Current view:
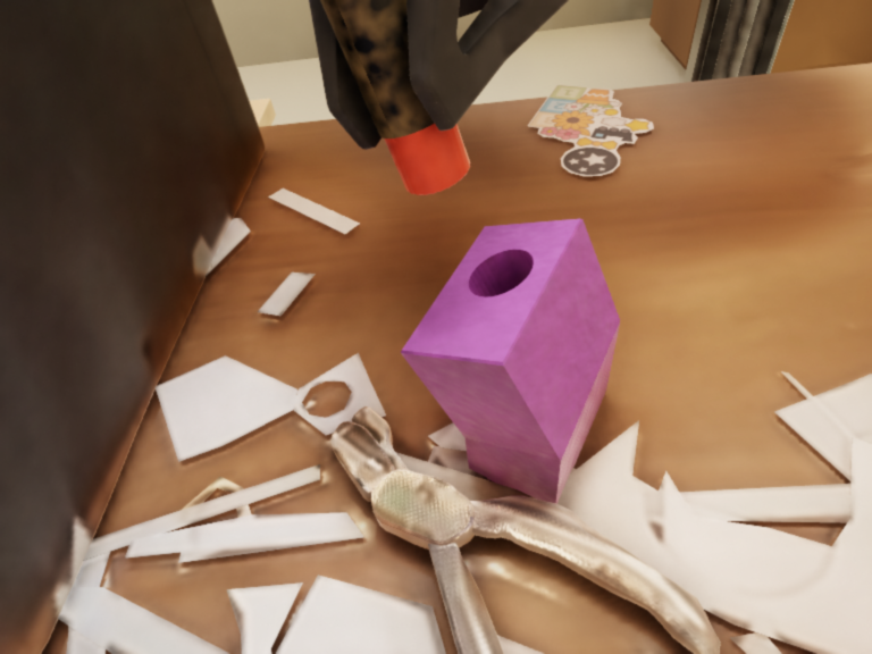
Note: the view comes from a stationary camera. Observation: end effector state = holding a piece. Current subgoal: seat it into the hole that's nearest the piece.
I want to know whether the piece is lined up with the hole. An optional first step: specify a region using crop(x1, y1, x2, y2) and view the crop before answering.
crop(140, 0, 600, 460)
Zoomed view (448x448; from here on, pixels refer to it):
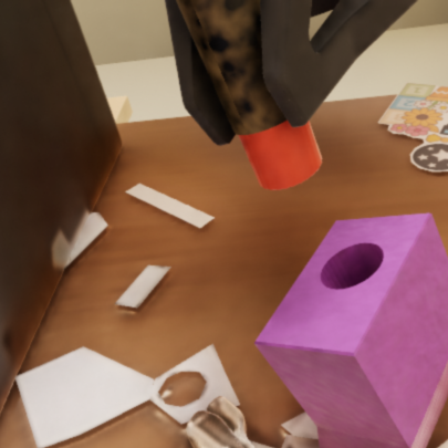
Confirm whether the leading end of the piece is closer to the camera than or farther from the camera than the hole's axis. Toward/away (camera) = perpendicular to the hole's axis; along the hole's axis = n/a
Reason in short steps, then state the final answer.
Leading end at (291, 173), hole at (351, 265)
Gap along the axis ≈ 30.1 mm
Pushed straight in, it lands at (338, 262)
Its miss has a component of 8.6 px farther from the camera
Scale that way ≈ 1.96 px/mm
Offset = 8.6 / 1.96 = 4.4 mm
Answer: Farther
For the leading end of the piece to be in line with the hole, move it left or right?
Right
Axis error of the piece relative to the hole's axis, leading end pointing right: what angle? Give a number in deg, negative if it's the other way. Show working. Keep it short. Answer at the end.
Leading end at (291, 173)
30 mm back along its center line: (243, 50)
If it were straight, that would be at (229, 58)
The difference has a component of 16.0 px right
At about 4.65 px/mm, that's 16.0 / 4.65 = 3.4 mm
Its back end leans asin(3.4 / 30) = 7° that way, so its leading end points left
Answer: -7
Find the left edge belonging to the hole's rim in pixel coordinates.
(321, 281)
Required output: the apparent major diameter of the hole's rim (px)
69 px
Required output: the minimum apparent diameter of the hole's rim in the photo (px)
38 px
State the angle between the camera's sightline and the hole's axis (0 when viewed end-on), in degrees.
56 deg
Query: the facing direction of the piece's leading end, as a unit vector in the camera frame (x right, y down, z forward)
[0.35, 0.73, 0.59]
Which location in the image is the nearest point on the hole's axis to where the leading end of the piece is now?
(303, 174)
